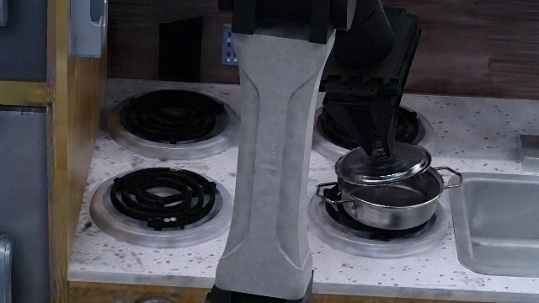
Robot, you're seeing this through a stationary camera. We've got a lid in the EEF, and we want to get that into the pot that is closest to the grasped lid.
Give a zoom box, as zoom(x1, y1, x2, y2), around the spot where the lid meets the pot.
zoom(250, 50, 460, 260)
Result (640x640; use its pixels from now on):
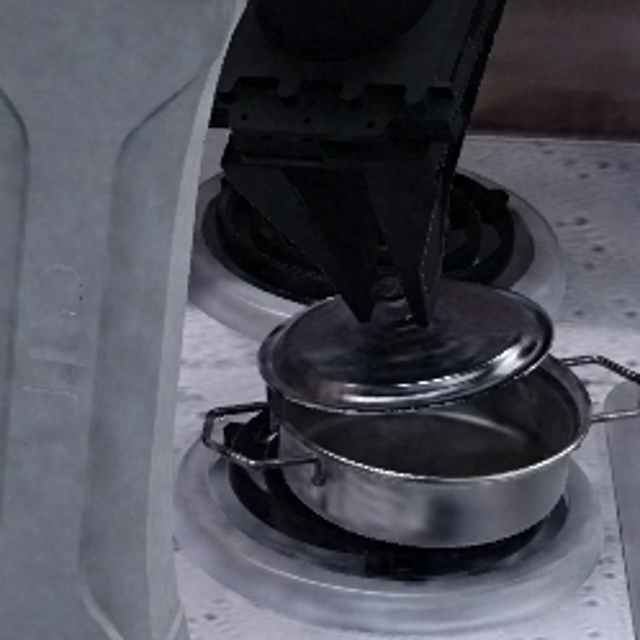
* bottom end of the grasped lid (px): (405, 347)
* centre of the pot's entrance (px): (429, 396)
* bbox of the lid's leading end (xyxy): [257, 283, 554, 415]
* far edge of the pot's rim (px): (436, 320)
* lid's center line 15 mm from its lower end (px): (400, 303)
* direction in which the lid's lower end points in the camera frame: [0.14, 0.90, 0.42]
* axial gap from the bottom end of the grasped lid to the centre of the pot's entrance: 11.7 mm
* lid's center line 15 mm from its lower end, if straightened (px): (409, 305)
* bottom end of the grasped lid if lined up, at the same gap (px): (432, 362)
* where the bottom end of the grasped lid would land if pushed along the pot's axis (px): (402, 380)
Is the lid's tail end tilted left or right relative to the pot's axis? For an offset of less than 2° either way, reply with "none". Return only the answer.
left
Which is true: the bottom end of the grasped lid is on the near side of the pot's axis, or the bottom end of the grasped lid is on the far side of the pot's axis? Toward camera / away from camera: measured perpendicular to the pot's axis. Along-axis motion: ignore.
far side
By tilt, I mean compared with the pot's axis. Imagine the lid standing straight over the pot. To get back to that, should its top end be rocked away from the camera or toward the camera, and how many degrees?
Toward the camera, 3 degrees.
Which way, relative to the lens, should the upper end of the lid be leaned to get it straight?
Toward the lens
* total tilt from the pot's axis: 12°
